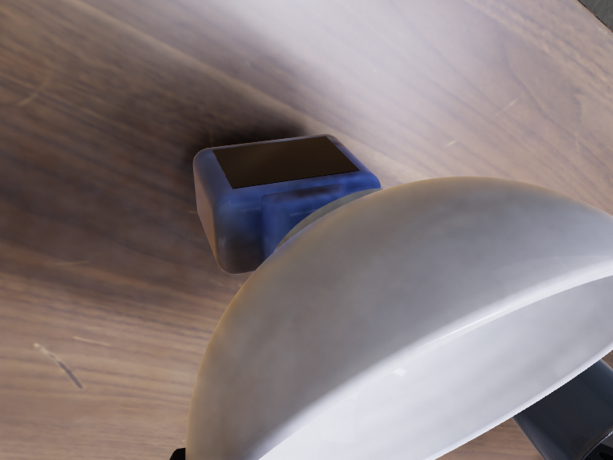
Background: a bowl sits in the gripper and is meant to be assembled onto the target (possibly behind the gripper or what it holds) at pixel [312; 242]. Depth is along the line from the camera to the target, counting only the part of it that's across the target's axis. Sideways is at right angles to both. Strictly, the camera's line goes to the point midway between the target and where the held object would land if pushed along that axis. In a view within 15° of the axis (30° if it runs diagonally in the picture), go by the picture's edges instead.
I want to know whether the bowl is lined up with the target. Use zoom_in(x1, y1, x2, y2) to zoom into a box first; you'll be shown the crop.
zoom_in(250, 110, 600, 460)
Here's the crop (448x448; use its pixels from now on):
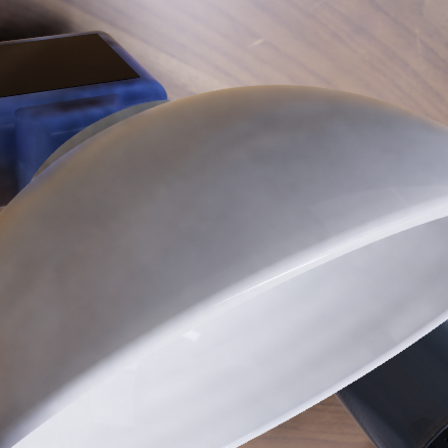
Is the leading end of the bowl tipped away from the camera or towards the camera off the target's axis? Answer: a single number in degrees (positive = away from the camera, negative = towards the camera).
-22
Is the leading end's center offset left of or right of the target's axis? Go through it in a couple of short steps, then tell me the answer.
Leading end at x=120, y=172, target at x=80, y=169
Gap along the axis ≈ 10.5 mm
Pushed straight on, it lands at x=105, y=152
Its miss has a component of 30.6 px right
Scale that way ≈ 3.6 px/mm
Offset = 30.6 / 3.6 = 8.5 mm
Answer: right
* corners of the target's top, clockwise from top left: x=42, y=128, x=119, y=116, x=114, y=206, x=42, y=220
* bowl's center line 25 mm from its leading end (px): x=163, y=249
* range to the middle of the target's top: 20.0 cm
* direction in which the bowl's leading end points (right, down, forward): [-0.40, -0.76, 0.52]
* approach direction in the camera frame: [-0.33, -0.50, 0.80]
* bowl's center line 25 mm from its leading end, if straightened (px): x=160, y=226
